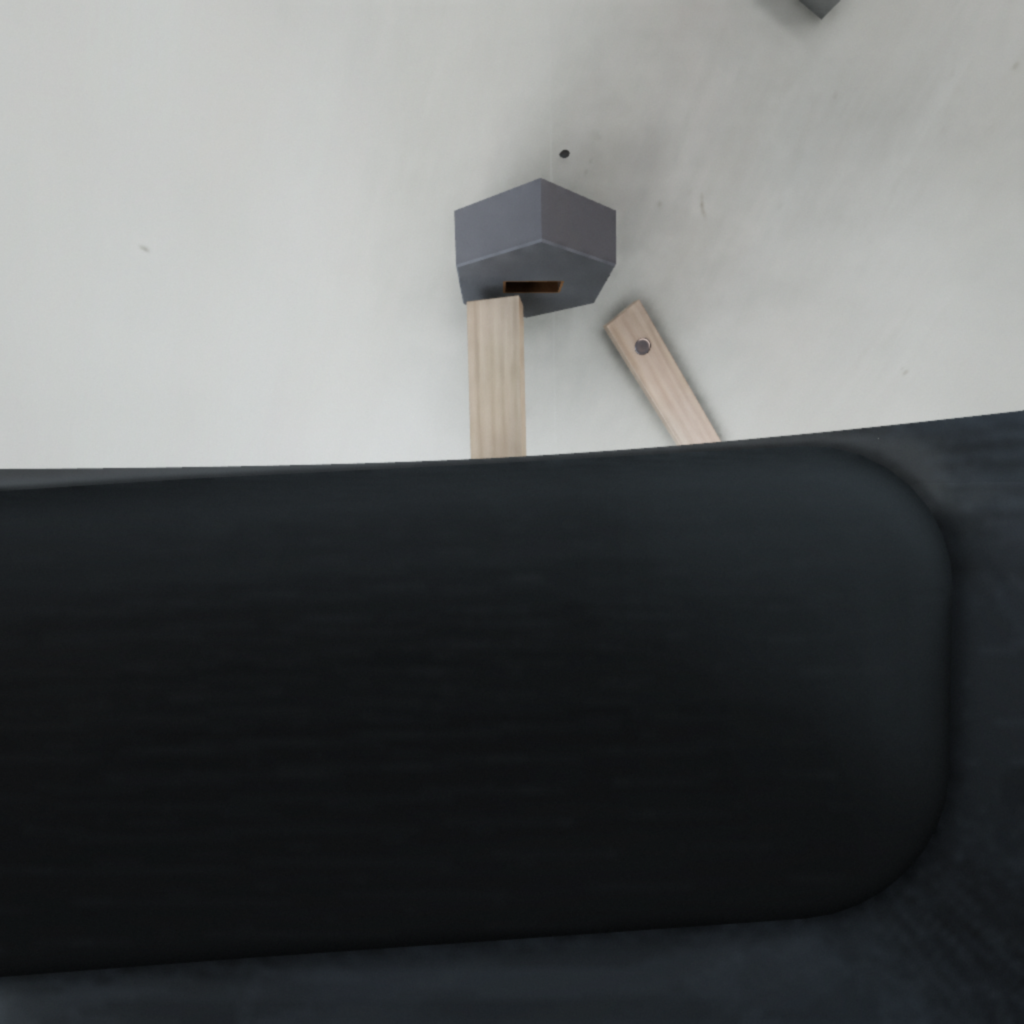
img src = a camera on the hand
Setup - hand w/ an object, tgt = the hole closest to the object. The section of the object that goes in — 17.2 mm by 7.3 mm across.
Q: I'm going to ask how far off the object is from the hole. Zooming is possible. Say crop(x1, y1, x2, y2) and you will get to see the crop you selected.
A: crop(350, 230, 610, 490)
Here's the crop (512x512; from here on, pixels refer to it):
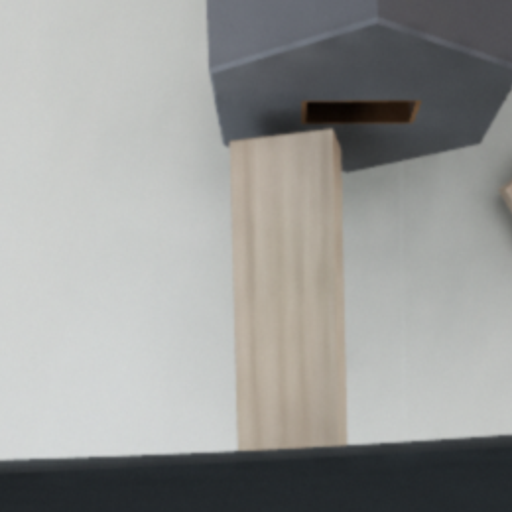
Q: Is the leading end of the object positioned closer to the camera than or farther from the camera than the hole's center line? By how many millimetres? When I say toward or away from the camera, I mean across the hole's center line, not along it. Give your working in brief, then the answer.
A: Leading end at (285, 143), hole at (359, 112)
Gap along the axis ≈ 6.3 mm
Pushed straight in, it lands at (284, 103)
Its miss has a component of 11.7 px closer to the camera
Scale that way ≈ 2.73 px/mm
Offset = 11.7 / 2.73 = 4.3 mm
=> Closer, 4.3 mm
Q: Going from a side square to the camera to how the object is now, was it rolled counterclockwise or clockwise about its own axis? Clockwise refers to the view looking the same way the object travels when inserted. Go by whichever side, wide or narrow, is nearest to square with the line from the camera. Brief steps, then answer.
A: Across its leading end, its midline runs from (235, 149) to (337, 137)
Square to the camera, that would run from (233, 144) to (338, 142)
So it's rolled about 13° counterclockwise
=> Counterclockwise
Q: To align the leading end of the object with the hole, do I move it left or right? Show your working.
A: Leading end at (285, 143), hole at (359, 112)
Gap along the axis ≈ 6.3 mm
Pushed straight in, it lands at (284, 103)
Its miss has a component of 74.7 px left
Scale that way ≈ 6.06 px/mm
Offset = 74.7 / 6.06 = 12.3 mm
=> Right
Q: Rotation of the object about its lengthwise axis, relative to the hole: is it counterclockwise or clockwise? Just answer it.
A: Counterclockwise
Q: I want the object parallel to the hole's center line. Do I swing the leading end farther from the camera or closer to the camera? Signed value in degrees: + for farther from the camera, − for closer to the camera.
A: -3
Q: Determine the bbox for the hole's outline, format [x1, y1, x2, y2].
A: [305, 101, 416, 123]
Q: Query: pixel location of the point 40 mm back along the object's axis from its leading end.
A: (292, 390)
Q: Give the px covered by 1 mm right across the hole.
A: 6.0
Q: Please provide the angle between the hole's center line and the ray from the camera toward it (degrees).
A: 67°
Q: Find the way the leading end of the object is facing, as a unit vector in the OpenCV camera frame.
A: [-0.03, -1.00, -0.03]
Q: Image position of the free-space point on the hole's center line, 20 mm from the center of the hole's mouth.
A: (361, 235)
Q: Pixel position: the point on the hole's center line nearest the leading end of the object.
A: (360, 151)
